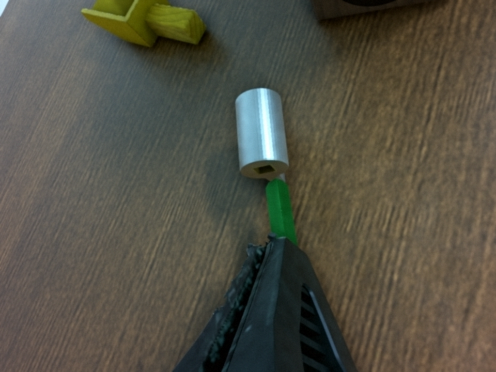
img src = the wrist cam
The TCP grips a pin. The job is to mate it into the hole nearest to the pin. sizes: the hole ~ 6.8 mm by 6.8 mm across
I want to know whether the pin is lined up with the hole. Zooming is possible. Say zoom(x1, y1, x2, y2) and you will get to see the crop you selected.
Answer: zoom(210, 150, 330, 270)
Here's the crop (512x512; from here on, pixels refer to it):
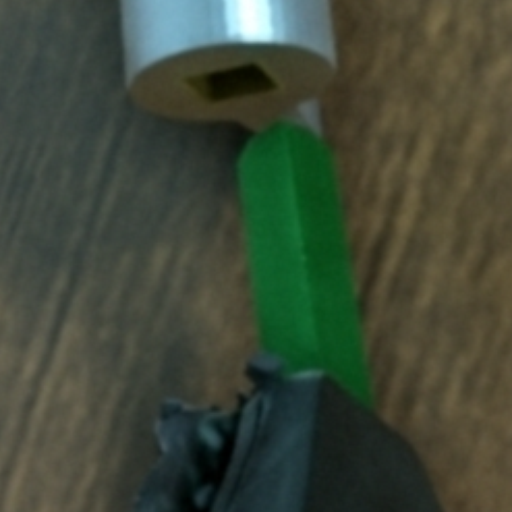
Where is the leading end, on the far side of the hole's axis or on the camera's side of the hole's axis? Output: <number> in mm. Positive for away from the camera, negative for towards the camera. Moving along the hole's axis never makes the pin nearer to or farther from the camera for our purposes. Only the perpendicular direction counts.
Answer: 0
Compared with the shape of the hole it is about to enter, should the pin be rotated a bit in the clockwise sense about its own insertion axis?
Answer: Yes
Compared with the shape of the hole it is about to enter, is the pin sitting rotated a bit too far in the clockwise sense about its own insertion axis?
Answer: No
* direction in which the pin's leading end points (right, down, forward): [-0.08, -0.86, 0.50]
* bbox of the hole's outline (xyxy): [180, 62, 281, 103]
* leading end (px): (281, 132)
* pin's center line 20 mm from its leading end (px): (312, 350)
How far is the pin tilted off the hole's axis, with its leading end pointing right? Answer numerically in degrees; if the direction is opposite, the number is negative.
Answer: -1.8
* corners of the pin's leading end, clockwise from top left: (239, 137), (279, 110), (323, 127), (282, 153)
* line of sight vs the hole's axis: 68.0°
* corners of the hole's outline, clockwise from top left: (180, 78), (255, 62), (281, 88), (209, 103)
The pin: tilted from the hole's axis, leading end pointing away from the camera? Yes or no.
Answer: yes
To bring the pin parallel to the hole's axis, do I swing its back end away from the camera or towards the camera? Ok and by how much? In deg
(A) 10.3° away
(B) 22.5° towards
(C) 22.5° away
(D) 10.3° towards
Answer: A
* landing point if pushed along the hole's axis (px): (275, 78)
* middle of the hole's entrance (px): (231, 83)
